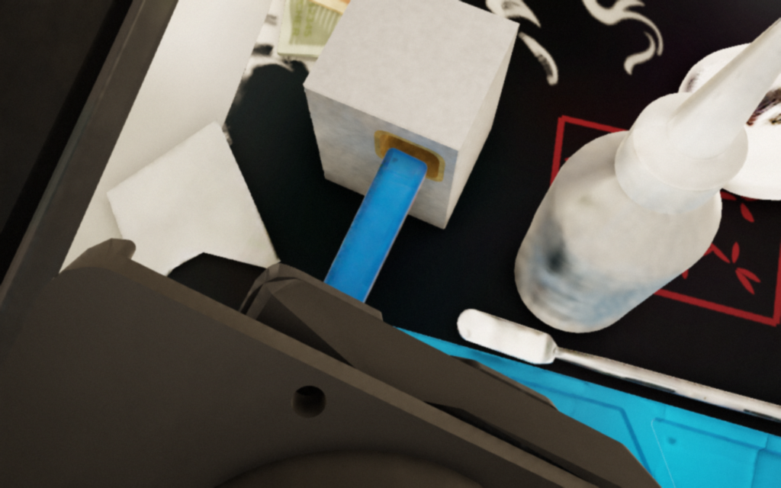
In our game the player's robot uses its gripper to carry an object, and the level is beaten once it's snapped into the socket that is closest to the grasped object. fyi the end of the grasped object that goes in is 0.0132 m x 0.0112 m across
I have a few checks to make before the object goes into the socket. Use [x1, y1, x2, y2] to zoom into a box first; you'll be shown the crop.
[290, 60, 510, 280]
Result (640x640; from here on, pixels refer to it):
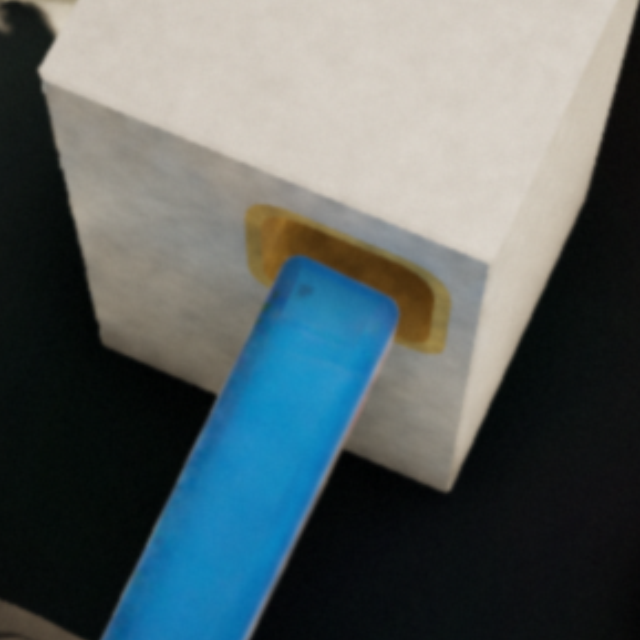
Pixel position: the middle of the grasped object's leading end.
[343, 290]
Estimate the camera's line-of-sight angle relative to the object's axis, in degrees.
61.2
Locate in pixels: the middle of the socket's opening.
[346, 280]
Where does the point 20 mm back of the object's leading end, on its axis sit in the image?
[265, 452]
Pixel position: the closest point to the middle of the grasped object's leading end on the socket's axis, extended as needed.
[341, 289]
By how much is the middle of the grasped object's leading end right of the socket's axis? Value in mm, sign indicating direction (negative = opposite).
0.2
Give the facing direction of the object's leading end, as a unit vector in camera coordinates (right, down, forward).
[0.40, -0.84, 0.38]
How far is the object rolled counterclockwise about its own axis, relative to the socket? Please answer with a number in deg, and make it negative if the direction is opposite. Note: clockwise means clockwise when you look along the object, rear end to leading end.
-3.7
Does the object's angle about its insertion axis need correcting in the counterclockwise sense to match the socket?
Yes.
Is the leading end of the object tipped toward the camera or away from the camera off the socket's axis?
Away
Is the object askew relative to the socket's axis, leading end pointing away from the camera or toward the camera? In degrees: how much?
5.8° away
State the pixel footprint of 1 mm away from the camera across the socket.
3.9
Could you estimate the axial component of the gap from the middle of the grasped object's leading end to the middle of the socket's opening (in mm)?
1.1
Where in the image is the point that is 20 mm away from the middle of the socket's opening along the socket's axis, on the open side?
[263, 447]
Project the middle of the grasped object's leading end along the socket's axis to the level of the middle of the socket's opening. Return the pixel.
[348, 281]
